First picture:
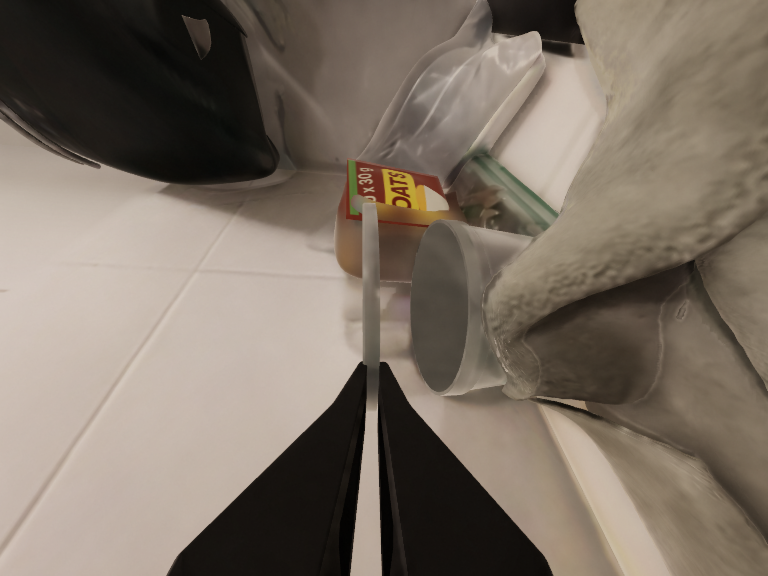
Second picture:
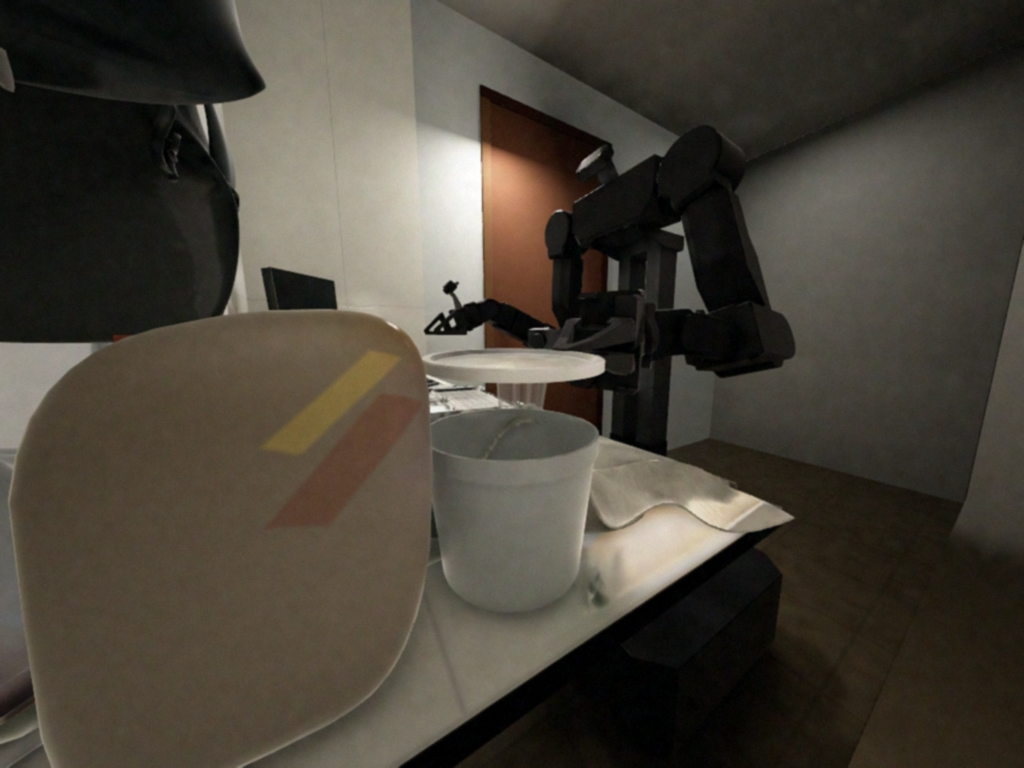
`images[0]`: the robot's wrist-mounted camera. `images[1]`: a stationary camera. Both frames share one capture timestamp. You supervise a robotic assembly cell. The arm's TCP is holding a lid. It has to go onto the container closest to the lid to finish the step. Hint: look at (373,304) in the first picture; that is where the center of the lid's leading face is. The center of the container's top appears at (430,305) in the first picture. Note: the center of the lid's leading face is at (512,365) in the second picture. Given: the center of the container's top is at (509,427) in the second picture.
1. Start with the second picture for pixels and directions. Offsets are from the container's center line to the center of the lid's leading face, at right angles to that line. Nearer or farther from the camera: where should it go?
nearer
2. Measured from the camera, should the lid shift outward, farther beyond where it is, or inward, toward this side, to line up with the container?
Inward
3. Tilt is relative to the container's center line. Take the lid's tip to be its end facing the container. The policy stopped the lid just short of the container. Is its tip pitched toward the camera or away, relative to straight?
Its tip is pitched away from the camera.
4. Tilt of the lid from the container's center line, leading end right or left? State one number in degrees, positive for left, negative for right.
1
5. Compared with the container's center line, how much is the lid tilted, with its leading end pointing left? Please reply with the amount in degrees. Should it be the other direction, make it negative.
1
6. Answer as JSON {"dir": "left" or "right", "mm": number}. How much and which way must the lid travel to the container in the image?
{"dir": "left", "mm": 2.3}
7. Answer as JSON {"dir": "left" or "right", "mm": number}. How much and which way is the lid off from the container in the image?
{"dir": "right", "mm": 2.3}
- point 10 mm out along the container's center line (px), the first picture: (415,305)
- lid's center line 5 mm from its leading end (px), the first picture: (365,304)
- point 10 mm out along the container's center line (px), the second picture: (509,412)
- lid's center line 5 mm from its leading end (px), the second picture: (512,358)
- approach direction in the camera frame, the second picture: [0.01, 0.99, 0.14]
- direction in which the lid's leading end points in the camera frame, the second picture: [0.00, 0.98, 0.20]
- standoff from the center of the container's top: 39.8 mm
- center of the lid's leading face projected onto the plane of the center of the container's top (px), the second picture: (513,423)
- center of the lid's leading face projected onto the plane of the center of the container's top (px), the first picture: (435,305)
